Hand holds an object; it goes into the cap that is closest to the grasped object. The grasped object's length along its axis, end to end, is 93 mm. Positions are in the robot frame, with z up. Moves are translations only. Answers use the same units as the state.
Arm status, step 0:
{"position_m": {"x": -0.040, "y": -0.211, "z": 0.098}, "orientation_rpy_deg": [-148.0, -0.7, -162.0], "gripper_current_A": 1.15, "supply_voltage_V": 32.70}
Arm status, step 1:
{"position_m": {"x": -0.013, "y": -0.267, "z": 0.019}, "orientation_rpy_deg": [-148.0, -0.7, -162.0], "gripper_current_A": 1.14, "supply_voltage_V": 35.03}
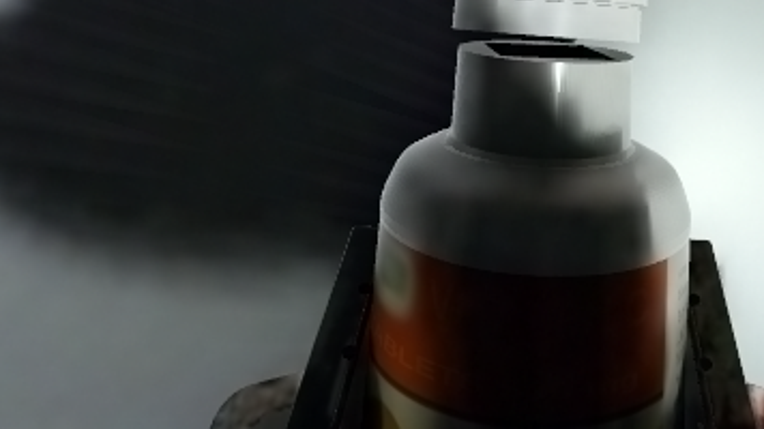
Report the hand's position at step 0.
{"x": -0.040, "y": -0.211, "z": 0.098}
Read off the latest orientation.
[-148.0, -0.7, -162.0]
